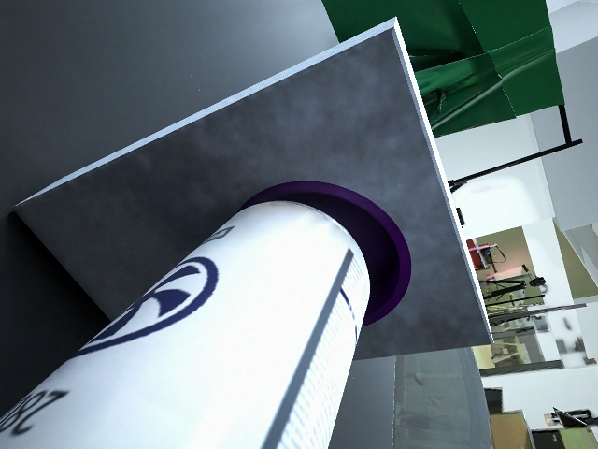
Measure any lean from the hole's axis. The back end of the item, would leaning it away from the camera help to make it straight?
Yes

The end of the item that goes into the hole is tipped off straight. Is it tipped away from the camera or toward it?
away

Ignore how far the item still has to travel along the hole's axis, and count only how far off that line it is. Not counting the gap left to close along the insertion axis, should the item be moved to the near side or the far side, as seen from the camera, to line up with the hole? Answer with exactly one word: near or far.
near

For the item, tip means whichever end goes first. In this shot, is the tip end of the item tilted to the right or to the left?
It's tilted to the right.

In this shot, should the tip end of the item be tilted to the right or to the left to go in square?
It should be tilted to the left.

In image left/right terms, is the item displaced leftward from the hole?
Yes

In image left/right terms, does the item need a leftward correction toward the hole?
No

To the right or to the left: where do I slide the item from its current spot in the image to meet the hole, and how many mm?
To the right, 7 mm
